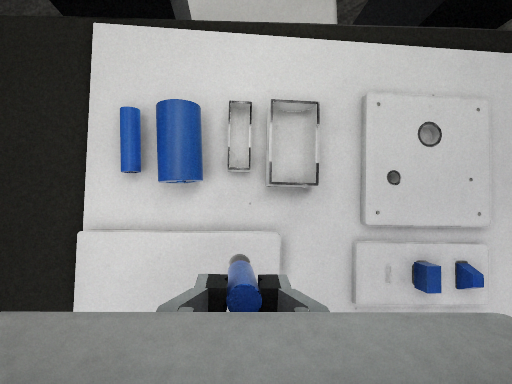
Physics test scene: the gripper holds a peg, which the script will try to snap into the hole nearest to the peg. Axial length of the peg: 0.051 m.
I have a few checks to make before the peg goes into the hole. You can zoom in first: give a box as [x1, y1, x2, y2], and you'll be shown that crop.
[210, 210, 310, 310]
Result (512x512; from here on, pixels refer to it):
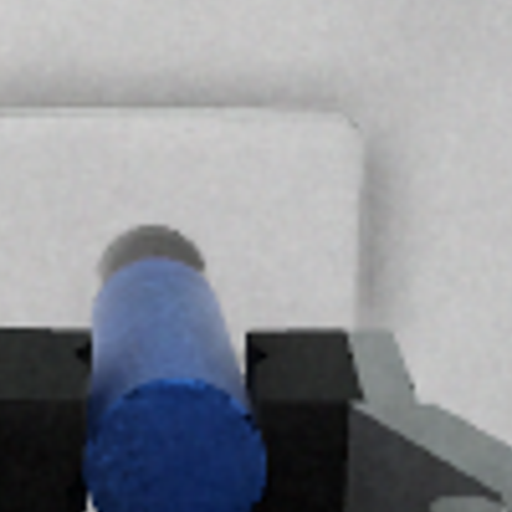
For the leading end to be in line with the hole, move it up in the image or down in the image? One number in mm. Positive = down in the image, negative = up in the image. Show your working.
Leading end at (156, 321), hole at (151, 282)
Gap along the axis ≈ 41.1 mm
Pushed straight in, it lands at (147, 255)
Its miss has a component of 27.0 px up in the image
Scale that way ≈ 6.74 px/mm
Offset = 27.0 / 6.74 = 4.0 mm
Answer: 4.0
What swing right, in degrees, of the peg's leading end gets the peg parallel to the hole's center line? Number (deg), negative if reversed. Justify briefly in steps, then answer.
Leading end at (156, 321)
50 mm back along its center line: (174, 467)
If it were straight, that would be at (174, 458)
The difference has a component of 0.7 px left
At about 11.43 px/mm, that's 0.7 / 11.43 = 0.1 mm
Its back end leans asin(0.1 / 50) = 0° that way
Answer: 0
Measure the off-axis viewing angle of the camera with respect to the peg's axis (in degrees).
14
